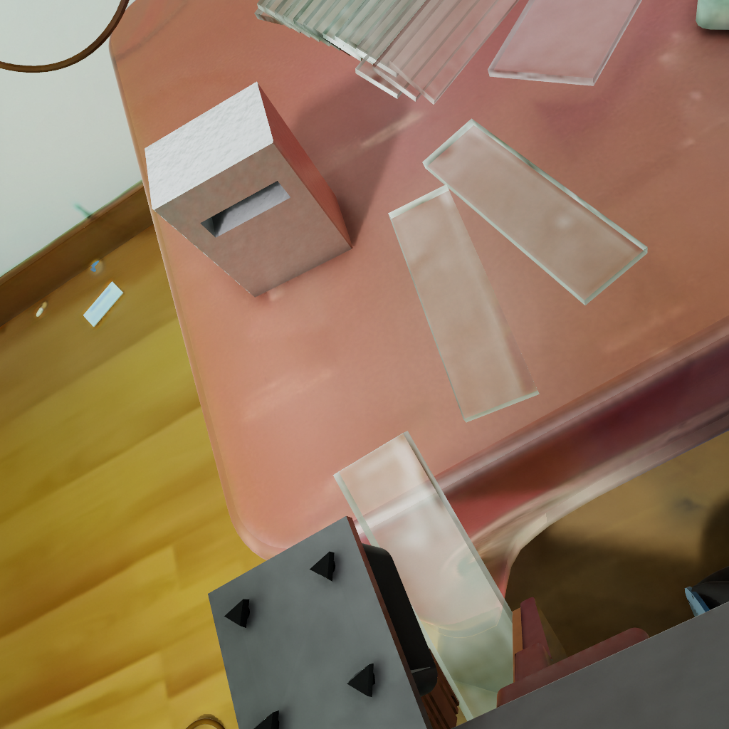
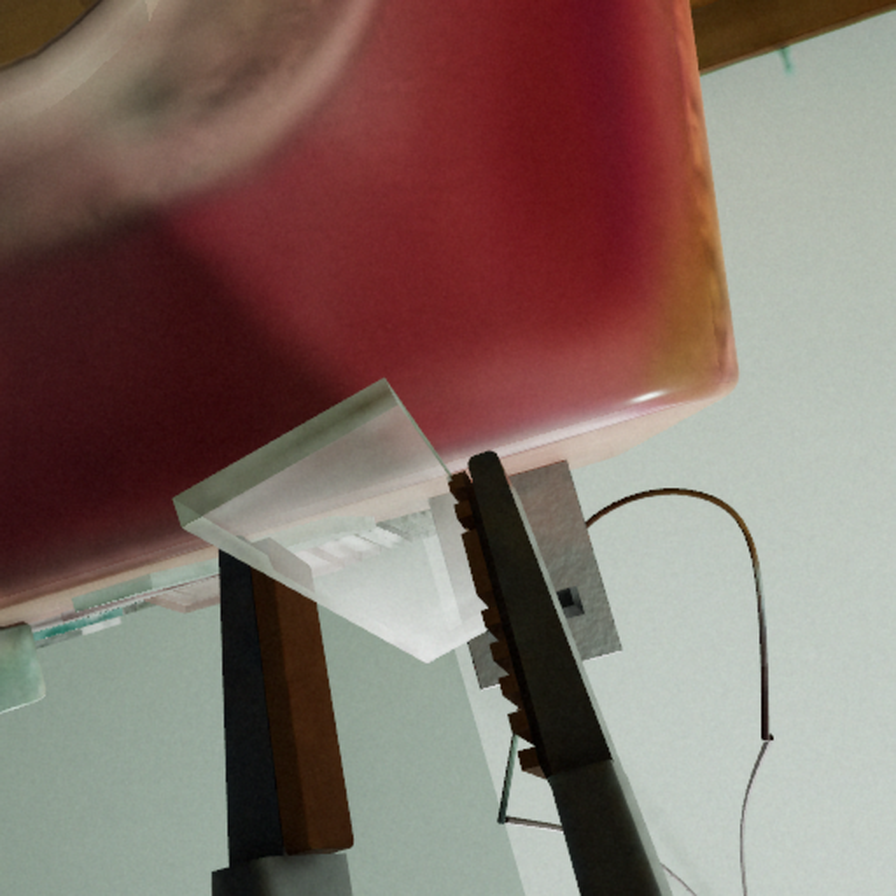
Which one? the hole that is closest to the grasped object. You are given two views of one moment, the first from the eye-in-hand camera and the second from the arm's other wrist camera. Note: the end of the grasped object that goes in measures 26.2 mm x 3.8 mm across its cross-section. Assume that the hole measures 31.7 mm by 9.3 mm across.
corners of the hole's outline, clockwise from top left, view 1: (200, 223), (277, 180), (290, 197), (215, 237)
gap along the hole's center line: 0.0960 m

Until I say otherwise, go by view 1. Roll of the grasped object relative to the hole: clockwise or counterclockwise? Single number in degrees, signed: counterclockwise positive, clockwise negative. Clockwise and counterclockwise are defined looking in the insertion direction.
13
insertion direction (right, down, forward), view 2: [0.03, 0.08, 1.00]
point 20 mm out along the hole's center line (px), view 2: (537, 621)

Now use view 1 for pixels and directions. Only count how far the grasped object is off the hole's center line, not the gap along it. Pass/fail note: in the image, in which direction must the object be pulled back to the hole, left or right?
Left

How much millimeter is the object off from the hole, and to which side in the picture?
18.8 mm to the right
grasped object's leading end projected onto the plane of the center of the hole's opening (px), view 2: (476, 584)

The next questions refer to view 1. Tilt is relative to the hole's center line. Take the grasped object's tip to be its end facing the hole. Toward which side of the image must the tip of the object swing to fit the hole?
Right

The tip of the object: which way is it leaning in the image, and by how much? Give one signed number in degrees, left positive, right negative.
15°

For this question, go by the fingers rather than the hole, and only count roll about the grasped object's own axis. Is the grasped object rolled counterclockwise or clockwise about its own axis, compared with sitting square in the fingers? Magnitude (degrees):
counterclockwise, 12°
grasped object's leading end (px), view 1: (369, 453)
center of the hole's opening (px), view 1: (245, 210)
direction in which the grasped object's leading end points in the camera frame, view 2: [0.26, 0.38, 0.89]
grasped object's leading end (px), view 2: (478, 624)
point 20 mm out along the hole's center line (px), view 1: (255, 253)
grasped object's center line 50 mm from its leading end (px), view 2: (403, 561)
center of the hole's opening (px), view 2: (533, 613)

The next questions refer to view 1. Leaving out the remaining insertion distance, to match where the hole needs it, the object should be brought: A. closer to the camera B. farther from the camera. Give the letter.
A

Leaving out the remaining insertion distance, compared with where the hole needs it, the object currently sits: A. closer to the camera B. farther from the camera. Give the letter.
B
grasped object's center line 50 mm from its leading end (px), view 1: (460, 613)

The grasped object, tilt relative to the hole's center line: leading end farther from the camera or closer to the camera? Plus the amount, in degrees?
closer, 18°

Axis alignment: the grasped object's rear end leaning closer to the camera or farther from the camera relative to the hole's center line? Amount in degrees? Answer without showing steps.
farther, 18°
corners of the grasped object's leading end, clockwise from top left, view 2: (419, 646), (529, 586), (538, 602), (427, 663)
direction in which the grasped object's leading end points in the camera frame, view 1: [-0.50, -0.85, 0.16]
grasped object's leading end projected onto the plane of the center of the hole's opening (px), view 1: (300, 213)
